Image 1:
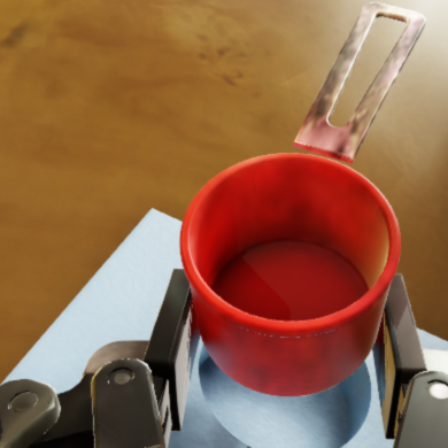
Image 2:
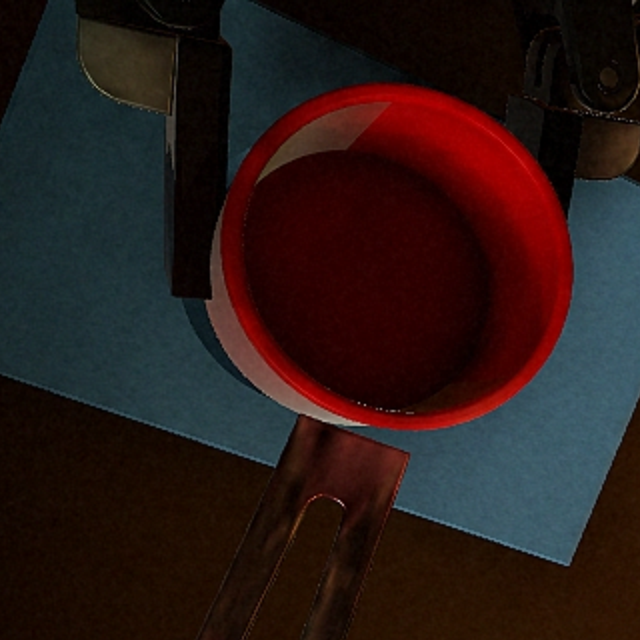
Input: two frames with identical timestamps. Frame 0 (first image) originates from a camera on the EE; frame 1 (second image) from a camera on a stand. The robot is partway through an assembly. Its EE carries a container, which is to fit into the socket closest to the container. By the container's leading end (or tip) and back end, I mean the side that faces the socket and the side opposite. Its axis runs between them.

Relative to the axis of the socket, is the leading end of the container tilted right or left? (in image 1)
Right
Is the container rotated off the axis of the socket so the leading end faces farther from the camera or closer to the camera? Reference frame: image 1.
Farther
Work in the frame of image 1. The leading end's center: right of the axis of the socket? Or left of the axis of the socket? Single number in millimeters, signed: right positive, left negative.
-7
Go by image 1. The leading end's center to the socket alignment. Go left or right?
Right
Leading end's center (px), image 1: [289, 310]
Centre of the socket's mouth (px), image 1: [287, 372]
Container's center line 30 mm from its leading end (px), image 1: [290, 247]
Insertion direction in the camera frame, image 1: [-0.29, 0.70, 0.65]
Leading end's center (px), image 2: [359, 284]
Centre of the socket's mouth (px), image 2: [329, 275]
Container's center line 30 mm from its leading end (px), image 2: [402, 262]
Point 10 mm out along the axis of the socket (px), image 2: [324, 276]
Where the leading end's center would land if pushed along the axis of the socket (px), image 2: [367, 280]
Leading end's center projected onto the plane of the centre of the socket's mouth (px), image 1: [264, 367]
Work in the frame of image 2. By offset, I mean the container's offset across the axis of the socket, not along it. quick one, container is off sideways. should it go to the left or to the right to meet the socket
to the left
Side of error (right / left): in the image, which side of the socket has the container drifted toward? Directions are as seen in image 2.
Right
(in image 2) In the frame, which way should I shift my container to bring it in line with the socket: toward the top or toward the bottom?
top
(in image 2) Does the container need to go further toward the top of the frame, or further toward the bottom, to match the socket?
Further toward the top
